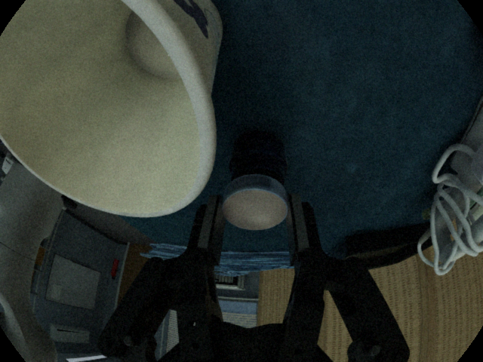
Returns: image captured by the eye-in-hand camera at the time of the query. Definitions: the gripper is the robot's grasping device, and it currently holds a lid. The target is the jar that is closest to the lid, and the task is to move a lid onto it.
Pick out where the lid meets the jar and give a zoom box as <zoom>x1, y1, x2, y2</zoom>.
<zoom>200, 140, 300, 240</zoom>
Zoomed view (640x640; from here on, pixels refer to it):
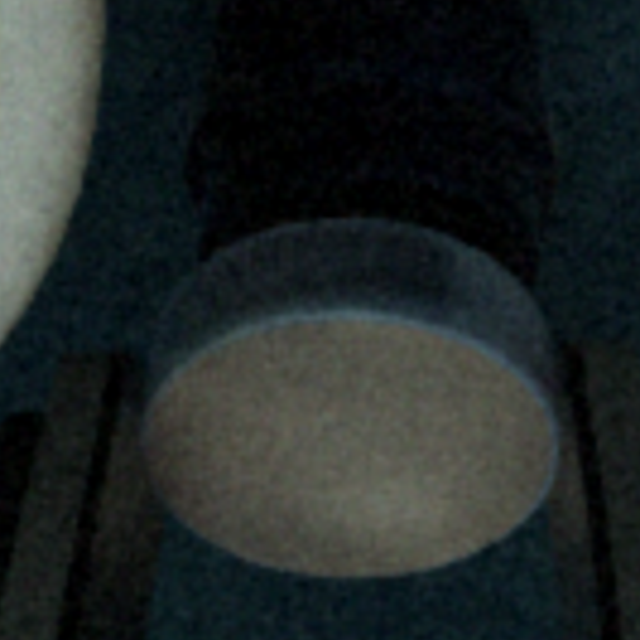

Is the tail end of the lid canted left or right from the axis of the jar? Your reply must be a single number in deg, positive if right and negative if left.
1

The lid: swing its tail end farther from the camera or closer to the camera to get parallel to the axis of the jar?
farther

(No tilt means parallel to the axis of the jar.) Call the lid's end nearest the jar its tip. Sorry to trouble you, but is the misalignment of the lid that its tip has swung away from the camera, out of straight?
Yes

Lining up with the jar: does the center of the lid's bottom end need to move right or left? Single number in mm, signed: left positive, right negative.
-2

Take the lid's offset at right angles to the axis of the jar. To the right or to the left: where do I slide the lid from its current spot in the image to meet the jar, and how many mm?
To the right, 2 mm

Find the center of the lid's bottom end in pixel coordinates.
(351, 369)

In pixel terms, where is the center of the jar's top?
(368, 274)

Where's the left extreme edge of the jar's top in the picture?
(197, 270)

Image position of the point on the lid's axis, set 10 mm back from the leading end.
(349, 447)

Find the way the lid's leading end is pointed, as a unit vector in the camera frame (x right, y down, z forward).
[0.06, -0.68, 0.73]

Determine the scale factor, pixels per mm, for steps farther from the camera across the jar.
5.4

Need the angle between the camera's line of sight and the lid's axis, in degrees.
48

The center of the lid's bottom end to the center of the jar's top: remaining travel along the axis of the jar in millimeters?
11 mm

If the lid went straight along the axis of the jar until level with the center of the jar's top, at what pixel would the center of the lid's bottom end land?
(354, 274)

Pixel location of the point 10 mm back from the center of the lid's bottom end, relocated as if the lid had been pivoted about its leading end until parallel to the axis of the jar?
(348, 459)
